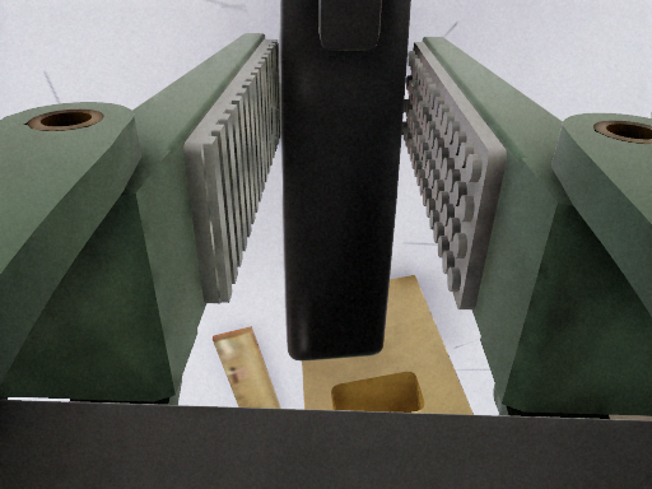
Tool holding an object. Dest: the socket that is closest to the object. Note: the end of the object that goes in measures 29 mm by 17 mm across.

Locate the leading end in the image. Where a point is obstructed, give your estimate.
(333, 341)

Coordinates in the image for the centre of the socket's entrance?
(376, 396)

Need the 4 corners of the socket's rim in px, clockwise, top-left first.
(330, 385), (414, 369), (427, 409), (334, 426)

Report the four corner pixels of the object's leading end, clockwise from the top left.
(286, 326), (373, 320), (384, 356), (289, 364)

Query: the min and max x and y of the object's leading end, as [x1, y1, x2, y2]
[286, 320, 384, 364]

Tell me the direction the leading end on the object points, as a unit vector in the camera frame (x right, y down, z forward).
[-0.01, 0.85, 0.52]

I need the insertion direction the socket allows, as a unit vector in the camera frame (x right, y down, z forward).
[0.18, 0.85, 0.49]

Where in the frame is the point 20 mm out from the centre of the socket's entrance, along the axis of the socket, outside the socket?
(368, 351)

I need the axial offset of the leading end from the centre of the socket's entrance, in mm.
25 mm

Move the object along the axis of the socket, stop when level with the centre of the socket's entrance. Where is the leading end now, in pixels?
(346, 399)

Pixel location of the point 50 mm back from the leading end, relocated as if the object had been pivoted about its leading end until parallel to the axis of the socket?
(301, 196)

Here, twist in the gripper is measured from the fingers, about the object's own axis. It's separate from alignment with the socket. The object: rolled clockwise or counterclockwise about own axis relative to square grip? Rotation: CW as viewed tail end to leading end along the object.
Counterclockwise

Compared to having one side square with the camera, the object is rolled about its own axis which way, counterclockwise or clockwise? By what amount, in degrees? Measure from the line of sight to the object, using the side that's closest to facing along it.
Counterclockwise, 8.6 degrees

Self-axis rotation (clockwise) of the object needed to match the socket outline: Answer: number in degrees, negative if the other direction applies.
2.4

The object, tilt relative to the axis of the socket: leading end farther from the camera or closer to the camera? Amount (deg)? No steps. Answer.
Farther, 2.3 degrees

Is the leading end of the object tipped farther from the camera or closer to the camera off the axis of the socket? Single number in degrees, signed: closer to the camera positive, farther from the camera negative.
-2.3

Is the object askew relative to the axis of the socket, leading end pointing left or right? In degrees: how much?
Left, 10.6 degrees

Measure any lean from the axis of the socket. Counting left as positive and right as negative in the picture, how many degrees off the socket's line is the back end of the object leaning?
-10.6°
